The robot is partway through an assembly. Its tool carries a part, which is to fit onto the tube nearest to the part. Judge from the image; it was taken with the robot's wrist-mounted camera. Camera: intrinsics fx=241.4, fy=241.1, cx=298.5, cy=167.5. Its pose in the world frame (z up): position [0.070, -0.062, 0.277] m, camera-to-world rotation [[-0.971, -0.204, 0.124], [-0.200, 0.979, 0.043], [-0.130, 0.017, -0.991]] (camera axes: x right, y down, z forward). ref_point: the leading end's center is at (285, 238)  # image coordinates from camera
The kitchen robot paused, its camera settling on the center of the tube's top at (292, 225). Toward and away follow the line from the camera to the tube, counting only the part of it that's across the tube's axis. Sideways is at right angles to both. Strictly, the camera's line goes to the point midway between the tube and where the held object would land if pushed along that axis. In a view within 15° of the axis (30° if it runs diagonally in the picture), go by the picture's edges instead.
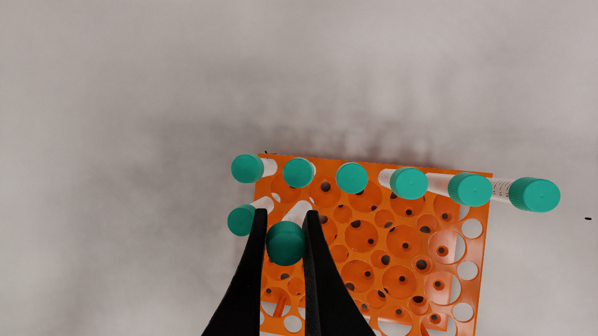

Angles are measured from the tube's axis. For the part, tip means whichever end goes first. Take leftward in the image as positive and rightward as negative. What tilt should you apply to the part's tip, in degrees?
-17°

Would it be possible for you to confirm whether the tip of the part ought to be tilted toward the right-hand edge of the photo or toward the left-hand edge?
It ought to be tilted toward the right-hand edge.

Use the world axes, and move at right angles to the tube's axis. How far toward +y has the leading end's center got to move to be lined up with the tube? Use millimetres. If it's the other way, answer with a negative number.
-0.1

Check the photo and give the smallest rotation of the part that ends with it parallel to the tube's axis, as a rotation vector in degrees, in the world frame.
[7, 15, 0]

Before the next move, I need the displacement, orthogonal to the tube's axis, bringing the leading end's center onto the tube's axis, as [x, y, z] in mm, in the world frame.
[0.3, -0.1, 0.0]
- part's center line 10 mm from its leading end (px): (286, 248)
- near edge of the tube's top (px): (299, 214)
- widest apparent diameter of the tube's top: 25 px
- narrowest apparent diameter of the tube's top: 24 px
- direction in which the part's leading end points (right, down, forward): [-0.10, -0.19, 0.98]
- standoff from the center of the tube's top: 28.4 mm
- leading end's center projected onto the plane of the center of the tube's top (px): (293, 225)
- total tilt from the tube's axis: 17 degrees
